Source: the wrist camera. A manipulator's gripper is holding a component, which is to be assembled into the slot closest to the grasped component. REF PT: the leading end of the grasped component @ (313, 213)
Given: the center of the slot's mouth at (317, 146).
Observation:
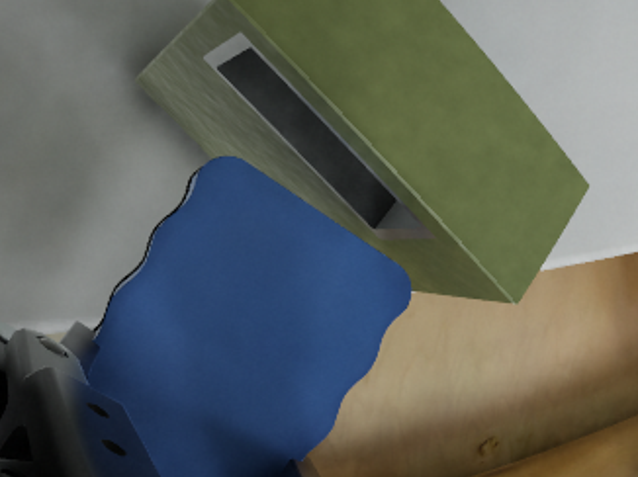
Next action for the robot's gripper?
Tilt the component's rear end 7.4 degrees left and 7.7 degrees to the near side, pivoting on its leading end. Twist it 9.4 degrees clockwise, as seen from its rear end. Move the component 9 mm left and 5 mm to the near side. Then slide it straight in.
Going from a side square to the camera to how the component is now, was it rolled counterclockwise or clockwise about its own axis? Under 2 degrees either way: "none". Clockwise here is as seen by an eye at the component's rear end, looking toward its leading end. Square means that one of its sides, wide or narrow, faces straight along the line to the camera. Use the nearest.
clockwise
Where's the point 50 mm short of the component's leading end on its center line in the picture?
(185, 408)
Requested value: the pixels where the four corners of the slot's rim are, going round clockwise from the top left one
(215, 67), (248, 44), (424, 229), (373, 229)
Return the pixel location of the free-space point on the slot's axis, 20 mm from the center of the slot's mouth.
(258, 215)
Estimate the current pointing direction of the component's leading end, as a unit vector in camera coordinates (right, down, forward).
[0.54, -0.81, 0.20]
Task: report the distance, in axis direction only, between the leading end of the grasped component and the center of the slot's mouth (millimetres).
10 mm
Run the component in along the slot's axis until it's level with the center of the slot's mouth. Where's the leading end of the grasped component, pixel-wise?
(342, 178)
